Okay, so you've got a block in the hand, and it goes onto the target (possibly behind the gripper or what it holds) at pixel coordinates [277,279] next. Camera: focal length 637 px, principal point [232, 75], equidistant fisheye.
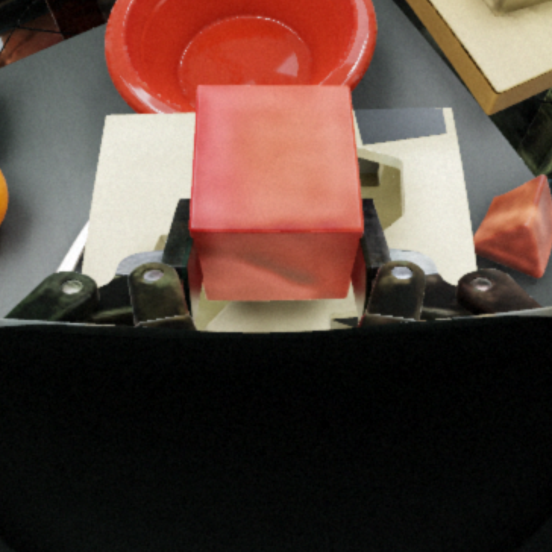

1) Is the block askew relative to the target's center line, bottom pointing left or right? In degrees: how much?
0°
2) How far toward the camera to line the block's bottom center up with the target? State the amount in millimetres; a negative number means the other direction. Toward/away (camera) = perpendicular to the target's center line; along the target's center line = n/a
11
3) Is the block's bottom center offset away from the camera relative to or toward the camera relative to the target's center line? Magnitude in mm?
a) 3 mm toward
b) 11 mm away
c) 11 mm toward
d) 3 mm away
b
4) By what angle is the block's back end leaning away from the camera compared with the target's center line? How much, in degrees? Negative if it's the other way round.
1
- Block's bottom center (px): [275, 234]
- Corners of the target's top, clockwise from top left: [105, 113], [452, 104], [496, 469], [57, 466]
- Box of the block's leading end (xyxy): [205, 170, 347, 302]
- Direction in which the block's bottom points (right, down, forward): [0.09, 0.61, 0.79]
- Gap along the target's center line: 15 mm
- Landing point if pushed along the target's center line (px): [277, 249]
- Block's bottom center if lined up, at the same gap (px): [275, 266]
